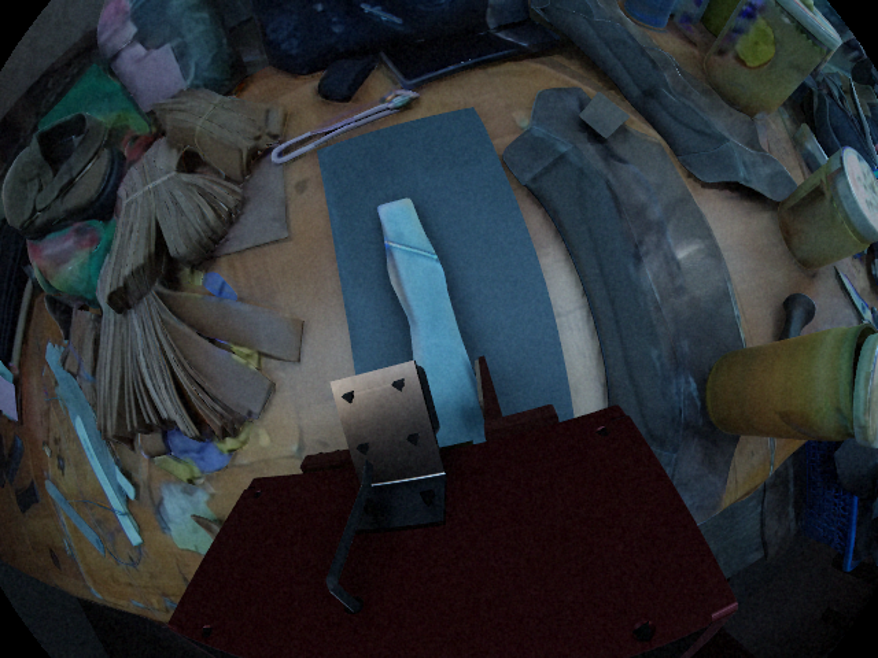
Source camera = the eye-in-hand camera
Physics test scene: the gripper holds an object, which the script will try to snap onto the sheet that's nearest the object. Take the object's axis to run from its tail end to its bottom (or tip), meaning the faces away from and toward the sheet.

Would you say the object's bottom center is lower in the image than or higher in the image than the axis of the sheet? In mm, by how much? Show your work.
Bottom at (438, 363), sheet at (447, 354)
Gap along the axis ≈ 25.2 mm
Pushed straight on, it lands at (441, 366)
Its miss has a component of 11.2 px down in the image
Scale that way ≈ 1.55 px/mm
Offset = 11.2 / 1.55 = 7.2 mm
=> Lower, 7.2 mm

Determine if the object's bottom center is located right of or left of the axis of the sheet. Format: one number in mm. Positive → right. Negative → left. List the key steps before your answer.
Bottom at (438, 363), sheet at (447, 354)
Gap along the axis ≈ 25.2 mm
Pushed straight on, it lands at (441, 366)
Its miss has a component of 6.2 px left
Scale that way ≈ 1.56 px/mm
Offset = 6.2 / 1.56 = 4.0 mm
=> -4.0

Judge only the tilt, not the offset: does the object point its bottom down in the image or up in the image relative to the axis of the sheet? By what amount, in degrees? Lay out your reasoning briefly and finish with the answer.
Bottom at (438, 363)
10 mm back along its center line: (434, 360)
If it were straight, that would be at (437, 362)
The difference has a component of 2.7 px up in the image
At about 1.84 px/mm, that's 2.7 / 1.84 = 1.5 mm
Its tail end leans asin(1.5 / 10) = 9° that way, so its bottom points down in the image
=> Down, 9°

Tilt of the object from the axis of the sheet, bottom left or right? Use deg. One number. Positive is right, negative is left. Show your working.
Bottom at (438, 363)
10 mm back along its center line: (434, 360)
If it were straight, that would be at (437, 362)
The difference has a component of 3.2 px left
At about 1.84 px/mm, that's 3.2 / 1.84 = 1.7 mm
Its tail end leans asin(1.7 / 10) = 10° that way, so its bottom points right
=> 10
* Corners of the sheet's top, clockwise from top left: (316, 143), (486, 105), (598, 592), (400, 627)
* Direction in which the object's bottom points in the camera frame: [0.25, 0.29, 0.92]
